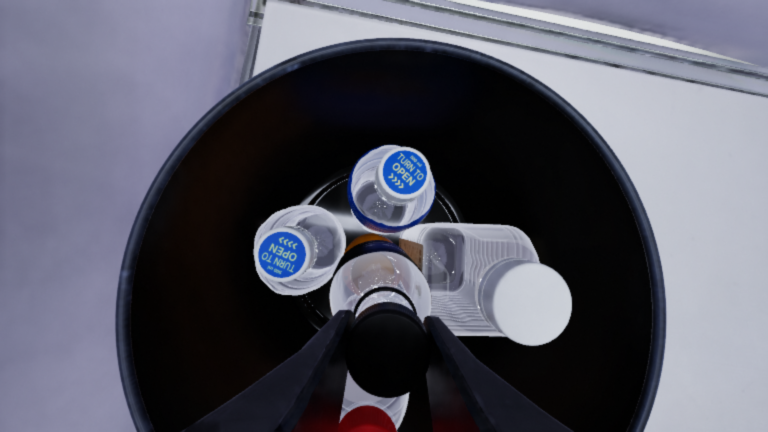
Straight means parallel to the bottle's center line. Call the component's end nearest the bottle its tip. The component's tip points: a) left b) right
b
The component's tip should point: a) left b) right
a
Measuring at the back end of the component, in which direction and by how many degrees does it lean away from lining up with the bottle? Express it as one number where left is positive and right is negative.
+4°
